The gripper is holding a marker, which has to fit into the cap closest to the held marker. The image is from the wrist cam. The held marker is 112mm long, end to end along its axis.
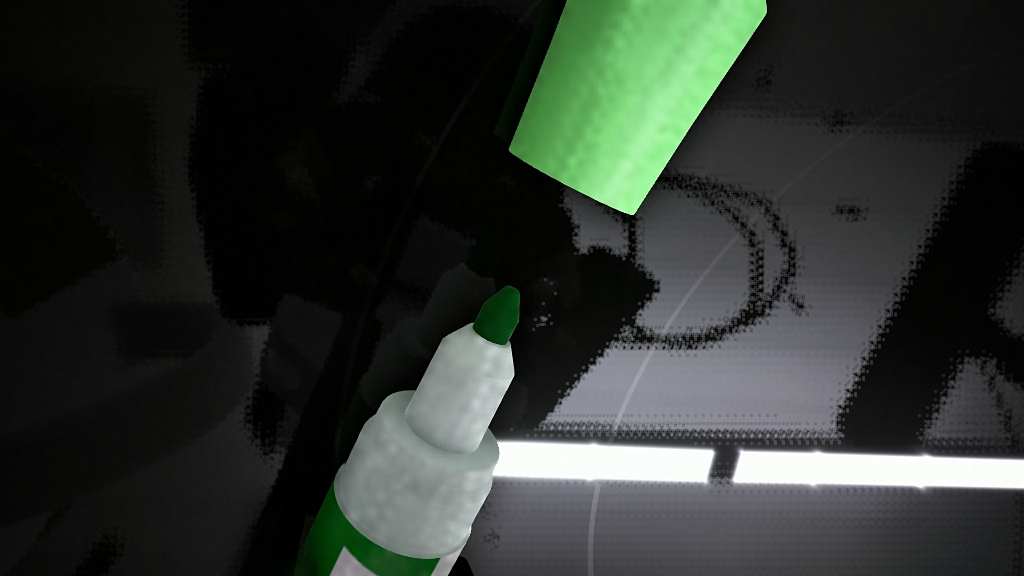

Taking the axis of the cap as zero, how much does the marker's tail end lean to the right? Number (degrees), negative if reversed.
0
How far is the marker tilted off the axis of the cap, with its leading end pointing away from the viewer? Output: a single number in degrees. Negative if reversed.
1
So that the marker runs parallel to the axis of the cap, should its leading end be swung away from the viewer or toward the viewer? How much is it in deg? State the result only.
1 deg toward
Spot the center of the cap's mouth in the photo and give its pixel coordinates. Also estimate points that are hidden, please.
[571, 182]
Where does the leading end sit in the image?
[513, 288]
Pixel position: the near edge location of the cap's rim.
[569, 186]
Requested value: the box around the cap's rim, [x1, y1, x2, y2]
[514, 152, 627, 211]
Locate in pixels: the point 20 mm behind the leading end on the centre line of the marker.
[439, 434]
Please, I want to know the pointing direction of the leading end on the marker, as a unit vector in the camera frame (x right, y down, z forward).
[0.44, -0.87, -0.24]
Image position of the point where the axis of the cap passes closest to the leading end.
[517, 285]
